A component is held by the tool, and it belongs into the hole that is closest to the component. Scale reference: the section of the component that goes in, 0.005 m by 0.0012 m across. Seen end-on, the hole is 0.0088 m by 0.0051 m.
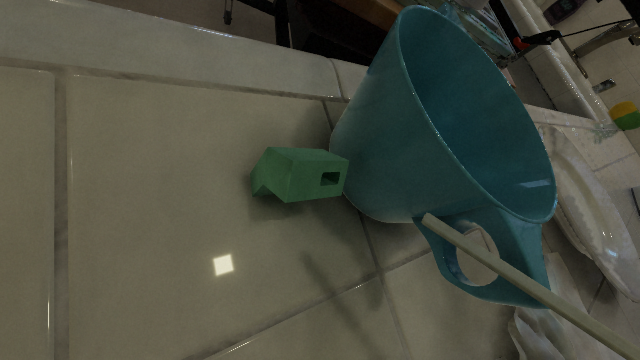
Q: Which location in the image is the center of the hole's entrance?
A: [330, 178]

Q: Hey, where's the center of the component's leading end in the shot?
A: [423, 217]

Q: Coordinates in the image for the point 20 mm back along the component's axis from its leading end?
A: [504, 270]

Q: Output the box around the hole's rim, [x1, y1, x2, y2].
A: [319, 171, 340, 186]

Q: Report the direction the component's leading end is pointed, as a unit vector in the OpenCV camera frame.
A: [-0.77, -0.55, 0.32]

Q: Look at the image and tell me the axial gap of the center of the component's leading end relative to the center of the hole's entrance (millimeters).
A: 34.5

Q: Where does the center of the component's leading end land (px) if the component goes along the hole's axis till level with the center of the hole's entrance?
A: [335, 172]

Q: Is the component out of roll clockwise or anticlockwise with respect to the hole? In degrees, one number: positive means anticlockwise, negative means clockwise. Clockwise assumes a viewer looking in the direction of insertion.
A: 9

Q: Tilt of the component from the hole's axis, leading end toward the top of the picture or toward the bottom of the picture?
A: up

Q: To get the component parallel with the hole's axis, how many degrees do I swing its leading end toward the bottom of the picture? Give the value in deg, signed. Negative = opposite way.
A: 7

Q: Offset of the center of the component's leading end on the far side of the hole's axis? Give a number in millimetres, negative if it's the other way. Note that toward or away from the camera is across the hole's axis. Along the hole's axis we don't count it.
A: 0.5

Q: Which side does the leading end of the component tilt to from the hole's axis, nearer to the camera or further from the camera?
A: nearer

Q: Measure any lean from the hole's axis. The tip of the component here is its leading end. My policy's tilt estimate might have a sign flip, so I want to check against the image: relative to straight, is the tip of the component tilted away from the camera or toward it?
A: The tip is tilted toward the camera.

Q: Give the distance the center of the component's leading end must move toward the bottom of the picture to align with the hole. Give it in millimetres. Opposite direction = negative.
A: 2.9

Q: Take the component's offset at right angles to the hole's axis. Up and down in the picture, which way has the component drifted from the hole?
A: Up
